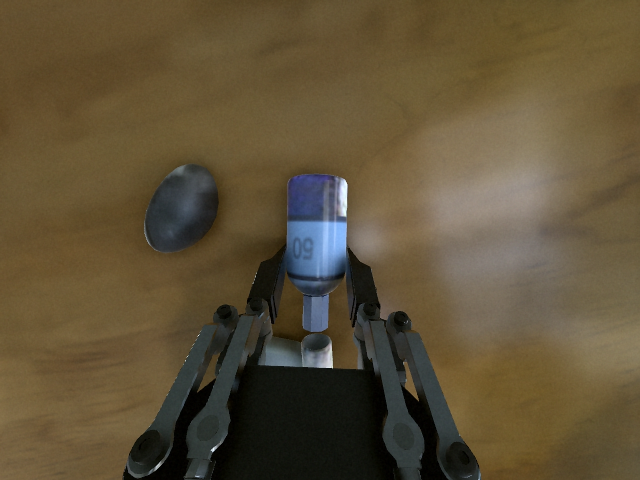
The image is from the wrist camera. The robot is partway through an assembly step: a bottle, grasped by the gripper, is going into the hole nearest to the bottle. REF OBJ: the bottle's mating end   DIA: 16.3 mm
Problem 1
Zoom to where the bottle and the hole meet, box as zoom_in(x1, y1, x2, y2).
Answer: zoom_in(240, 230, 420, 410)
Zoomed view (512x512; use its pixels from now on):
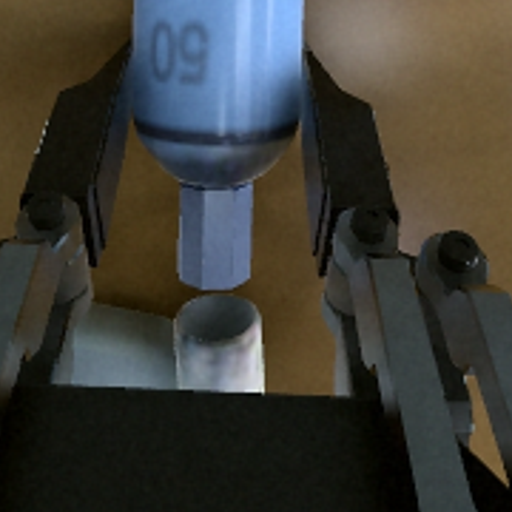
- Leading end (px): (213, 273)
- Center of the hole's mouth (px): (217, 316)
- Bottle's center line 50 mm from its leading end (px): (217, 61)
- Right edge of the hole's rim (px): (254, 313)
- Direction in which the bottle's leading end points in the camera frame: [-0.02, 1.00, 0.06]
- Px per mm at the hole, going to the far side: 2.4
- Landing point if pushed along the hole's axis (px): (218, 341)
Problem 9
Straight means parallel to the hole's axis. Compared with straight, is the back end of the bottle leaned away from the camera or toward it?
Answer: Away from the camera
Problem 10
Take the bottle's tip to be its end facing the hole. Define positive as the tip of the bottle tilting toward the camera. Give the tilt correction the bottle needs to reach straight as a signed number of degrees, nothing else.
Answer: -7
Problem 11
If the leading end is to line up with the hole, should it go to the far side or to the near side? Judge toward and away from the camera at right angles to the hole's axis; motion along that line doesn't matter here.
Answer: Far side
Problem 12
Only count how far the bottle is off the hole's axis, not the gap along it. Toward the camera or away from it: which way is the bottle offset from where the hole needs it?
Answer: Toward
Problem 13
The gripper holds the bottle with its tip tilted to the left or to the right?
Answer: The tip is tilted to the left.
